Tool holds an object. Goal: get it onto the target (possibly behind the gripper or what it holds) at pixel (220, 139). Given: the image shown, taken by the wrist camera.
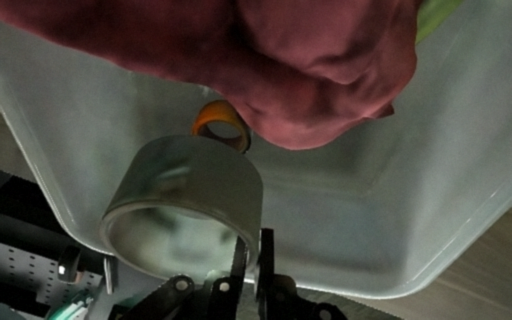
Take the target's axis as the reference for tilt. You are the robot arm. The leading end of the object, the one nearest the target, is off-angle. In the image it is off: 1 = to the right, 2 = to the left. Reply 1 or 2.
2

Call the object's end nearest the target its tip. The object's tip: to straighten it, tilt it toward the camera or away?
Away, by 4°.

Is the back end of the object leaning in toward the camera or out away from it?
away

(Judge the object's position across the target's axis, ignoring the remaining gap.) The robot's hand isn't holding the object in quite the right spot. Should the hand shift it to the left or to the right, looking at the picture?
It should shift it to the right.

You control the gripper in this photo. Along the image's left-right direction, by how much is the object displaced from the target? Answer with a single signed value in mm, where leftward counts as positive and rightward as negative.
+4.4 mm

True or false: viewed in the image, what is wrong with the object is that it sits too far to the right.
False
